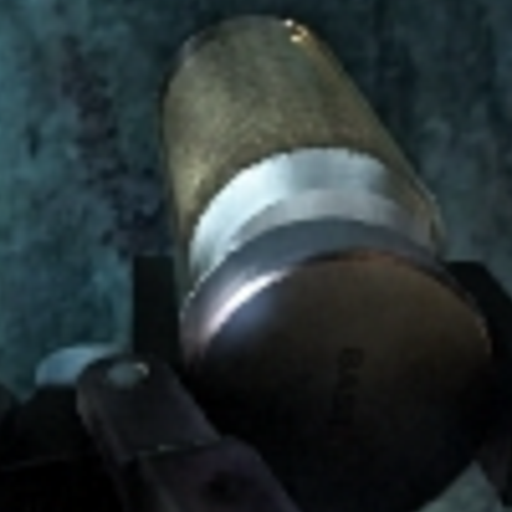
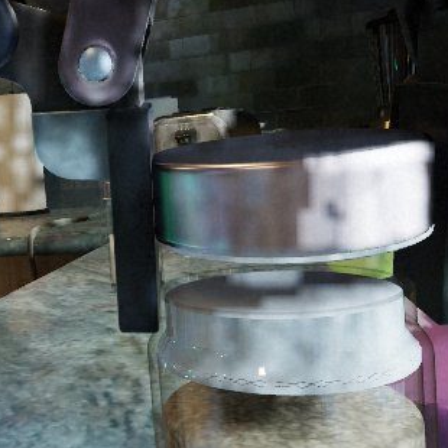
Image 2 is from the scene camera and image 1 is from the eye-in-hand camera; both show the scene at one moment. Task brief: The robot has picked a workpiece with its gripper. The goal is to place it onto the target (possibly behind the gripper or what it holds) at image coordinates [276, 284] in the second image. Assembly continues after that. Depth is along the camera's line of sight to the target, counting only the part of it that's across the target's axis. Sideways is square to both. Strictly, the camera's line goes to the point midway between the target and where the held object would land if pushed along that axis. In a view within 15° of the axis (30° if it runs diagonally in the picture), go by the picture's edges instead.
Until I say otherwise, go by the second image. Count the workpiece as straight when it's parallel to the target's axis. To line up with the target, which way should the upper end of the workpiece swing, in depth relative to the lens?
Away from the lens

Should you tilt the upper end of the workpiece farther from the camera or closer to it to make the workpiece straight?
farther

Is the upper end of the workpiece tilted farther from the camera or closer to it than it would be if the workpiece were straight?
closer

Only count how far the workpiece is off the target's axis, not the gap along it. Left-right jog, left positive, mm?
1 mm

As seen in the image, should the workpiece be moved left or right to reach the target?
Left

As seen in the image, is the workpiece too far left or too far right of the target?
Too far right

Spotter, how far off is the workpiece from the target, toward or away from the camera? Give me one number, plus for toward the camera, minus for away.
-5 mm

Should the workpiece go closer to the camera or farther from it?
Closer
